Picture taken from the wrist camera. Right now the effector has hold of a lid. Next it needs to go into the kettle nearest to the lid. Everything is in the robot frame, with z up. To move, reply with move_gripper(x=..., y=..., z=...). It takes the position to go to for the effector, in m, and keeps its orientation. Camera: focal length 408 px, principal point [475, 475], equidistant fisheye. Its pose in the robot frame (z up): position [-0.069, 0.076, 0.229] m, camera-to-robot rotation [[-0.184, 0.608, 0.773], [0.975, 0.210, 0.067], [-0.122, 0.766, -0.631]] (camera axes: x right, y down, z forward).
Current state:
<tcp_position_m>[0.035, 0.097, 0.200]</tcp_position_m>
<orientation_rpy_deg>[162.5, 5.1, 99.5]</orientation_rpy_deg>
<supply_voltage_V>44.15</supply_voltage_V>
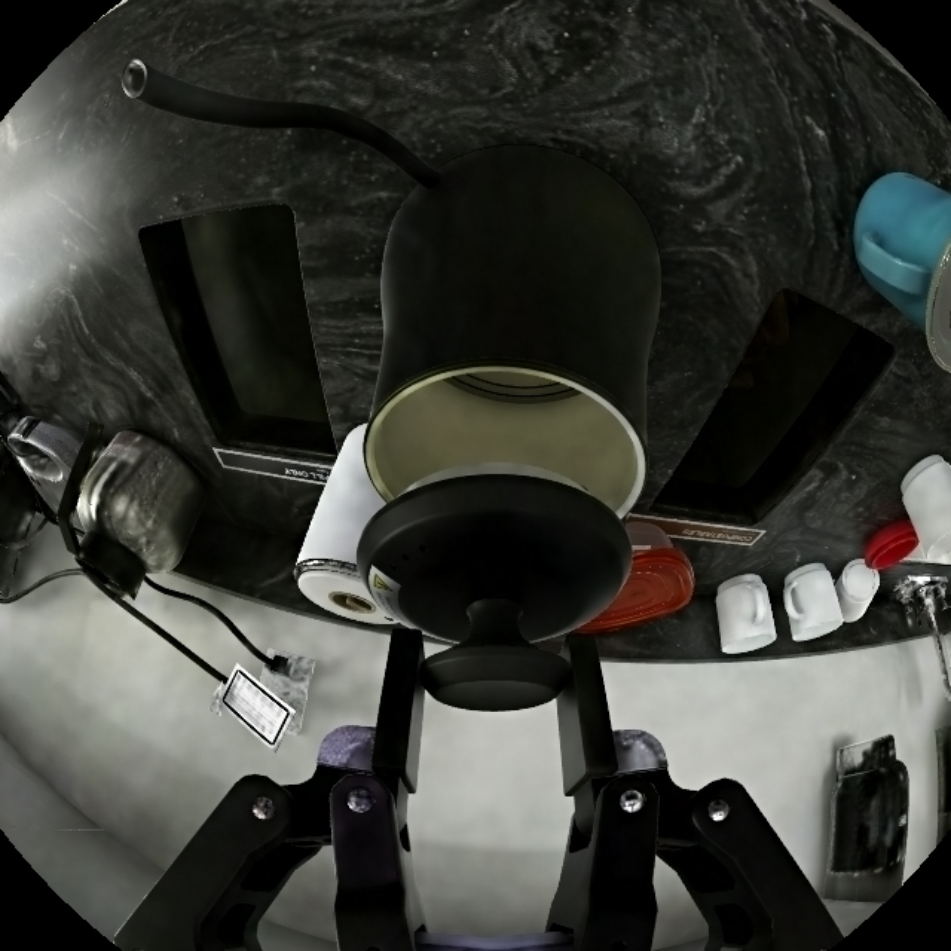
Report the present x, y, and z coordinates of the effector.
[0.035, 0.097, 0.200]
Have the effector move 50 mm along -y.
move_gripper(x=0.035, y=0.047, z=0.200)
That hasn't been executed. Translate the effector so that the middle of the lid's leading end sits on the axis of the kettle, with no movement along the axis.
move_gripper(x=0.016, y=0.094, z=0.200)
